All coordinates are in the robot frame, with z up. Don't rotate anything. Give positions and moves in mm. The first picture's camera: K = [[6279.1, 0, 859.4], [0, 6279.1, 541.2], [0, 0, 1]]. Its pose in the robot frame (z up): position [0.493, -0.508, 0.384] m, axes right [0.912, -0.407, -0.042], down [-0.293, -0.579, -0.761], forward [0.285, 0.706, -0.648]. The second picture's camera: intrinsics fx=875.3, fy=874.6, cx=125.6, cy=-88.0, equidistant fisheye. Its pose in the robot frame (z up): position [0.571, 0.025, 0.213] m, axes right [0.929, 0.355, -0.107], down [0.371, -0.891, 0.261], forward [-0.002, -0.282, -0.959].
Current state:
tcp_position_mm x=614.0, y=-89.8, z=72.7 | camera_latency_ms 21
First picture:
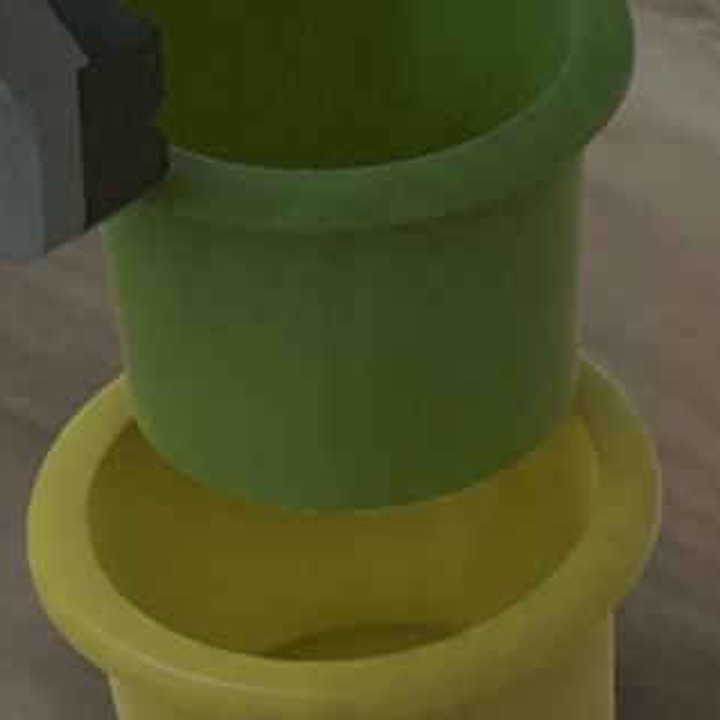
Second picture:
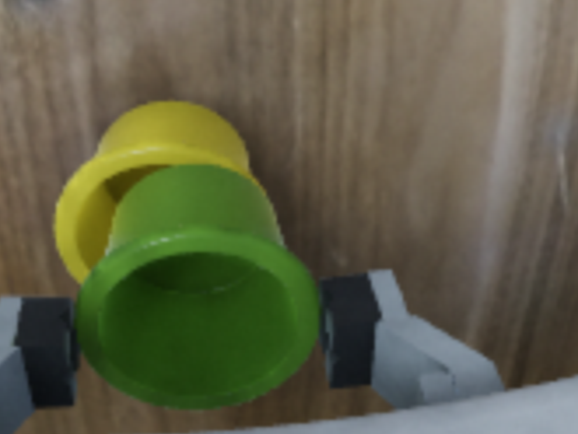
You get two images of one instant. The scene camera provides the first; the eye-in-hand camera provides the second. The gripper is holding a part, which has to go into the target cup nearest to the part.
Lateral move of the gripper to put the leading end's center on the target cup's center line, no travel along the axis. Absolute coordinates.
x=609.3, y=-98.4, z=72.7
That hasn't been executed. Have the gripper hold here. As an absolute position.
x=614.0, y=-89.8, z=72.7
